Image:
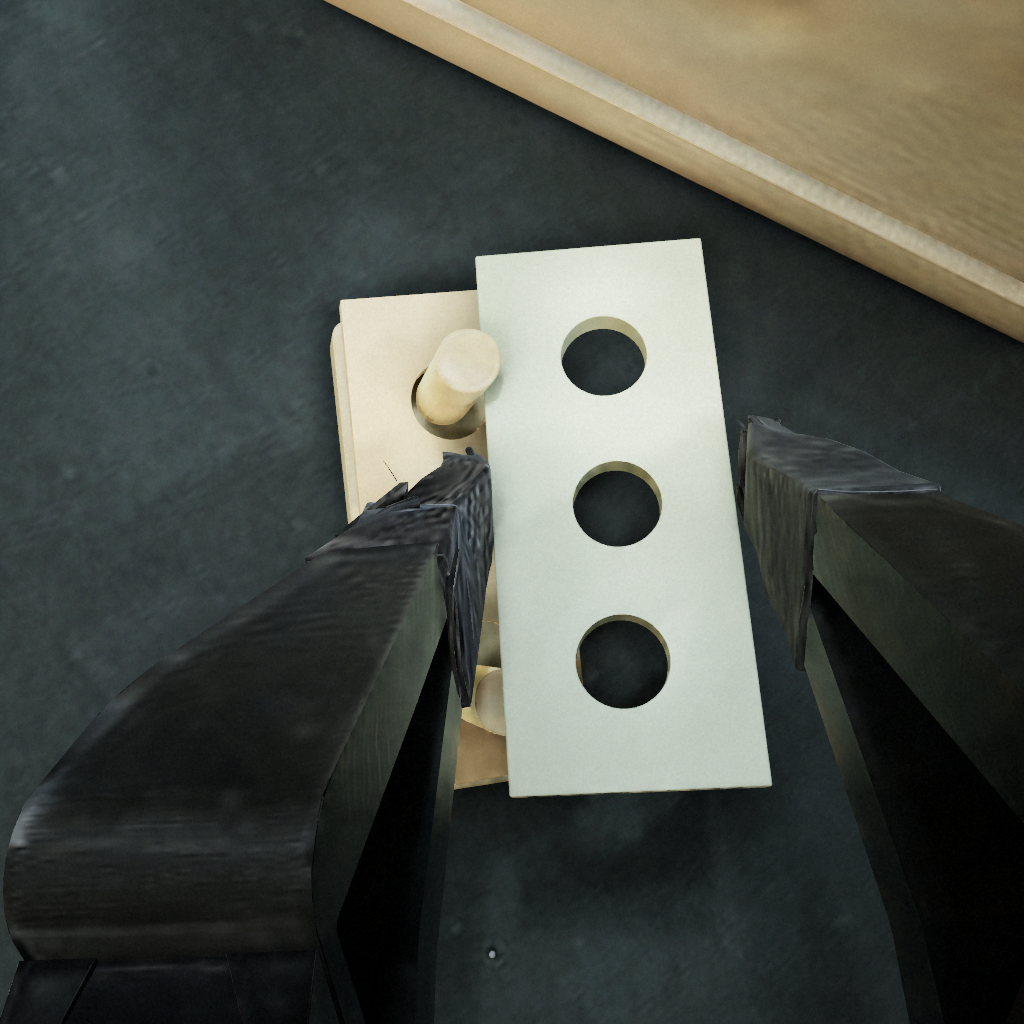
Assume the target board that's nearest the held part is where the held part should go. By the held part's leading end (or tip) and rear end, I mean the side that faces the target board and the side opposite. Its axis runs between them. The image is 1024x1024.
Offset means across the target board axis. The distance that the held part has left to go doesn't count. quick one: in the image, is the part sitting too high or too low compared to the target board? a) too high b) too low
a
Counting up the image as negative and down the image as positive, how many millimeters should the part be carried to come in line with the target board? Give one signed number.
+2 mm
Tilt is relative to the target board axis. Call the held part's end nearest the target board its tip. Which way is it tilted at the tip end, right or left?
right
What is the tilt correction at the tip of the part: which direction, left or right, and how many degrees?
Left, 14°
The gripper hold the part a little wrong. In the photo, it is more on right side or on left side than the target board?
Right side
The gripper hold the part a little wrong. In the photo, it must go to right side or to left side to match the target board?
Left side
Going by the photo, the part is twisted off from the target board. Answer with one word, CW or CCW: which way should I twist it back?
CCW
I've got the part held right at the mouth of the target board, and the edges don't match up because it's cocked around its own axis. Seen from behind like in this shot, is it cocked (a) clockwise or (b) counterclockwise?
a
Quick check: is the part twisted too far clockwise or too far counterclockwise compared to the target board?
clockwise
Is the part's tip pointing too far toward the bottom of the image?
Yes
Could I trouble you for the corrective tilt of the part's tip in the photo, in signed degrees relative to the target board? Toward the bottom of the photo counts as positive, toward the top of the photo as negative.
-11°
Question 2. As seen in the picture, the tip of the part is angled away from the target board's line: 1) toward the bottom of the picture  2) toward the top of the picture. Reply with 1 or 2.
1
